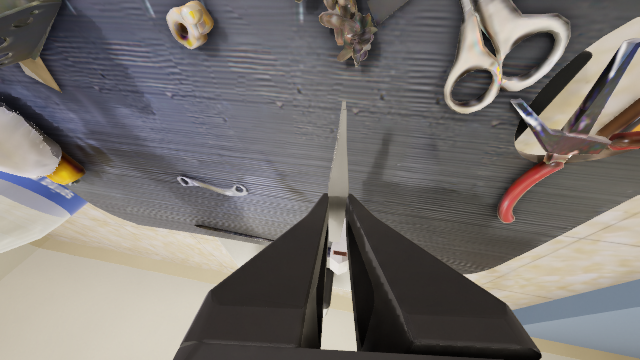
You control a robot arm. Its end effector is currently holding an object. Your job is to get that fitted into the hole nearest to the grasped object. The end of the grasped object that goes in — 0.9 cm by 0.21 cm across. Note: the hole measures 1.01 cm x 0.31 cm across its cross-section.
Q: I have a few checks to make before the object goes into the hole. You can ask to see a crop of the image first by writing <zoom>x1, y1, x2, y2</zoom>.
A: <zoom>290, 210, 390, 310</zoom>
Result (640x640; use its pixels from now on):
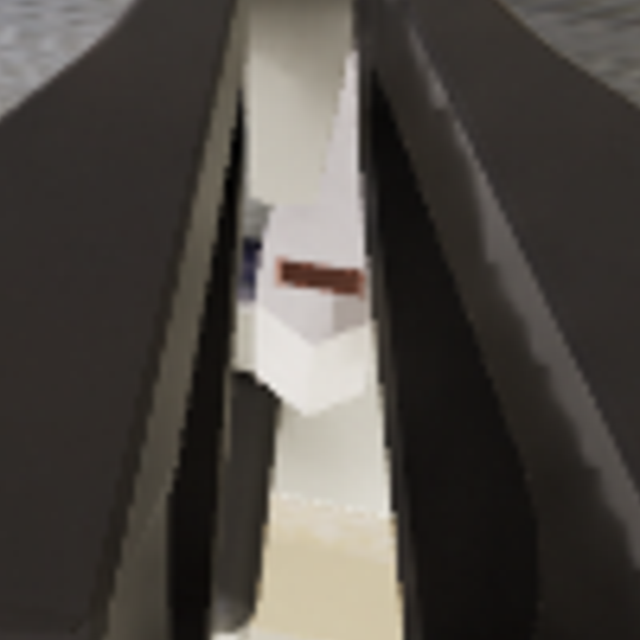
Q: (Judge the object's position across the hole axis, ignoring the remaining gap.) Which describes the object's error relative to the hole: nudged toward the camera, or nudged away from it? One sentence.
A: It's nudged away from the camera.
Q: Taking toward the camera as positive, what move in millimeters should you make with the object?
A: 2.8 mm
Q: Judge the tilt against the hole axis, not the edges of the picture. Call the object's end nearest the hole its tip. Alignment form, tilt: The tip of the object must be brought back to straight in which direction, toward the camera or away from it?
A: The tip must be brought back 5° toward the camera.
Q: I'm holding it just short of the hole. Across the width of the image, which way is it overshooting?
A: To the left.
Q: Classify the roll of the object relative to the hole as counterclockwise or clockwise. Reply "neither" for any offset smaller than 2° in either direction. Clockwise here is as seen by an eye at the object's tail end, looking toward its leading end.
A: Counterclockwise
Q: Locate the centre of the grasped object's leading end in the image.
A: (285,196)
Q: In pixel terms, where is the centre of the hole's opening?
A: (318,277)
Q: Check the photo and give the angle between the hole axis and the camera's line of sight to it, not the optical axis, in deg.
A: 23°
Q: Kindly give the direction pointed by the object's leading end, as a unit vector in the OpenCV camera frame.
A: [0.03, 0.62, 0.78]
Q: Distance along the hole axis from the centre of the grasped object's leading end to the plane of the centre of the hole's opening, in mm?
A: 16.1 mm
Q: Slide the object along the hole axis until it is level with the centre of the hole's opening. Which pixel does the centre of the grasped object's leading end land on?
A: (283,252)
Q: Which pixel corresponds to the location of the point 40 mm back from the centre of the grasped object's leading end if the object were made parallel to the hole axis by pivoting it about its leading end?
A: (292,11)
